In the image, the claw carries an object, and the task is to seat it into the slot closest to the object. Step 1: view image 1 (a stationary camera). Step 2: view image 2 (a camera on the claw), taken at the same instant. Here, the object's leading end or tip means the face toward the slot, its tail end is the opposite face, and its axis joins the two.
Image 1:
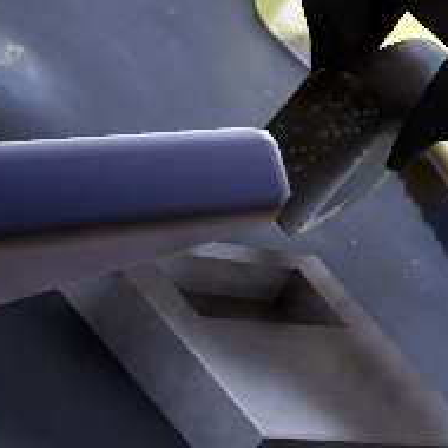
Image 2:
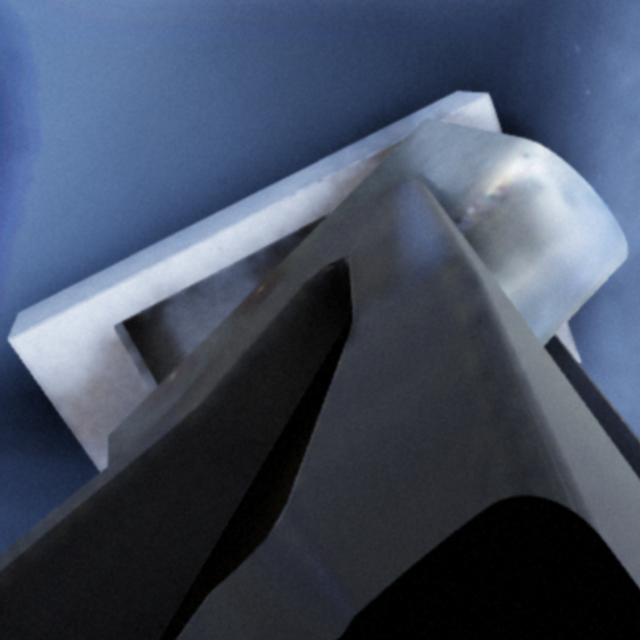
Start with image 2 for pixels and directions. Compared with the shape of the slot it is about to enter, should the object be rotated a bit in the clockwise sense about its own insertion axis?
Yes
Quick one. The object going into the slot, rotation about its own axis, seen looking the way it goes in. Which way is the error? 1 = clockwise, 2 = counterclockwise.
2
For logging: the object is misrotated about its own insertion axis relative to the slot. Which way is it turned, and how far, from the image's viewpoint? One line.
counterclockwise 18 degrees
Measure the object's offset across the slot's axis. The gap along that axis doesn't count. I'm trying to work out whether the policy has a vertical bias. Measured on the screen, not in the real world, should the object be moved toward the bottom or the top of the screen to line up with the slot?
Bottom
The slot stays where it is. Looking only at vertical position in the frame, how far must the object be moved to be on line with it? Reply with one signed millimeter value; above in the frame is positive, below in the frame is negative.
-4 mm
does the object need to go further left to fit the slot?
no
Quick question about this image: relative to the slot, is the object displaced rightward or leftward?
It's displaced leftward.
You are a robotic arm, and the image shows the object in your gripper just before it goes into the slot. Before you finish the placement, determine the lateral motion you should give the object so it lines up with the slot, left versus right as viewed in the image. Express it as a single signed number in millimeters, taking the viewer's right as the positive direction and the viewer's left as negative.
+5 mm
